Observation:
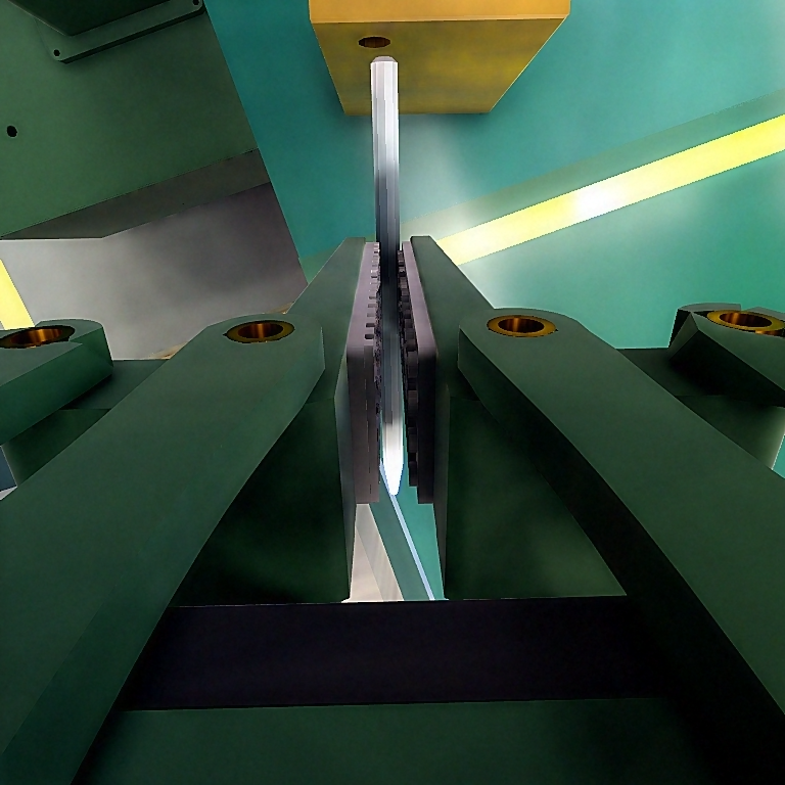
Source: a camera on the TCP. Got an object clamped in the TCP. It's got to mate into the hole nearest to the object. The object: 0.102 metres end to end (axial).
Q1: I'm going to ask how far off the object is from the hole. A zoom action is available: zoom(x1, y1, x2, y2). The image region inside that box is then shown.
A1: zoom(280, 0, 540, 260)
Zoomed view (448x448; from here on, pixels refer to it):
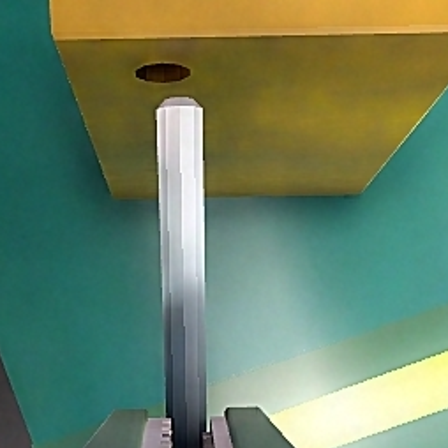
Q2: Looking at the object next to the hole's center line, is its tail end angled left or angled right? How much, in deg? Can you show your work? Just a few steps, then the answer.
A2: Leading end at [179, 100]
30 mm back along its center line: [185, 374]
If it were straight, that would be at [184, 375]
The difference has a component of 1.0 px right
At about 7.92 px/mm, that's 1.0 / 7.92 = 0.1 mm
Its tail end leans asin(0.1 / 30) = 0° that way
=> 0 degrees
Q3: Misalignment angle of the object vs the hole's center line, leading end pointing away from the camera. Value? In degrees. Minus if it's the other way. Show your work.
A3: If it were straight, the object would be seen about 74° from end-on
It's seen about 81° from end-on
Its tail end leans 81 - 74 = 7° away from the camera, so its leading end points towards the camera
=> -7
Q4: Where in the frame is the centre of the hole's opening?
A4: [162, 73]
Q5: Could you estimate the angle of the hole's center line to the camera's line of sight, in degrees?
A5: 73 degrees
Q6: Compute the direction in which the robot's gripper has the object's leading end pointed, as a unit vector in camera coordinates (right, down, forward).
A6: [-0.02, -0.92, -0.39]
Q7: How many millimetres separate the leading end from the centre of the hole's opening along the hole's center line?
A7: 3.2 mm
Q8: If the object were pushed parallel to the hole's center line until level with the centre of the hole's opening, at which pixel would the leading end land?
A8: [178, 67]
